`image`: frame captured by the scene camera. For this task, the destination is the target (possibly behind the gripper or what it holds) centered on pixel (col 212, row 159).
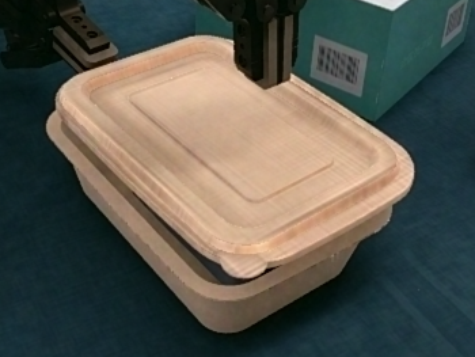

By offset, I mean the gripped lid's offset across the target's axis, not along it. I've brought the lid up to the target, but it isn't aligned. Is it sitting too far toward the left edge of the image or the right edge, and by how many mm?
The right edge, 7.0 mm
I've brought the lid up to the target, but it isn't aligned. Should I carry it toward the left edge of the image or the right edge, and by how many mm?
The left edge, 7.0 mm
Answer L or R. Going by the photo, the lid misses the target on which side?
R
